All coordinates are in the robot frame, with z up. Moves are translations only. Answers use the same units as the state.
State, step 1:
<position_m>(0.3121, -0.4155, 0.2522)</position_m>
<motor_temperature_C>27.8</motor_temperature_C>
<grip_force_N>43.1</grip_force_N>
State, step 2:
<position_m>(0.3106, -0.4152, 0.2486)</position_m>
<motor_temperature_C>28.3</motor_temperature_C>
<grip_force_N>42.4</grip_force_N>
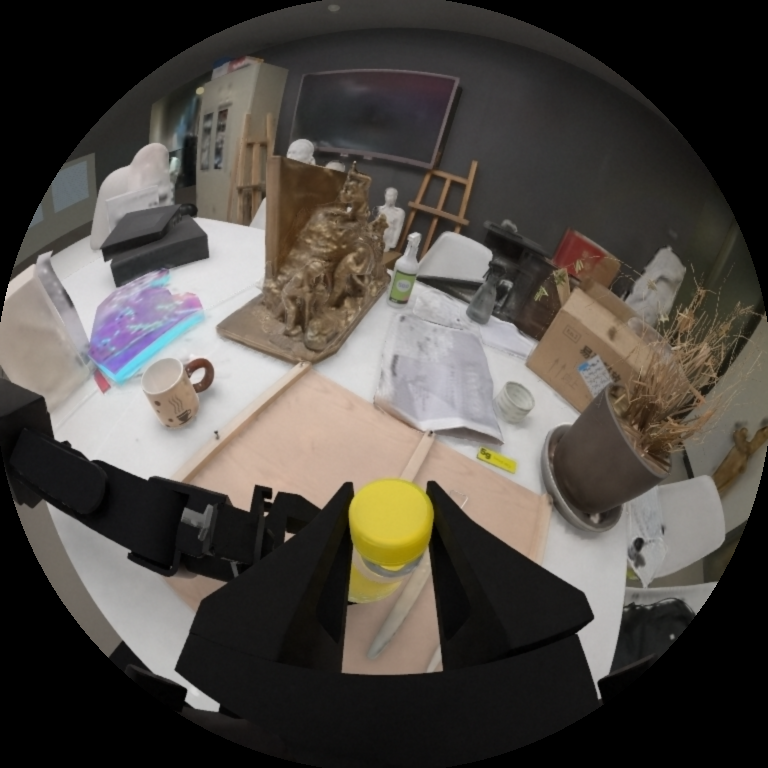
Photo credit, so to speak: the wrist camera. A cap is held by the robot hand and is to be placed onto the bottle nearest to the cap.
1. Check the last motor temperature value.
28.3 C
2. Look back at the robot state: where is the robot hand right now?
(0.3106, -0.4152, 0.2486)
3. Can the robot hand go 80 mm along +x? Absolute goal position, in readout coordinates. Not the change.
(0.3906, -0.4152, 0.2486)
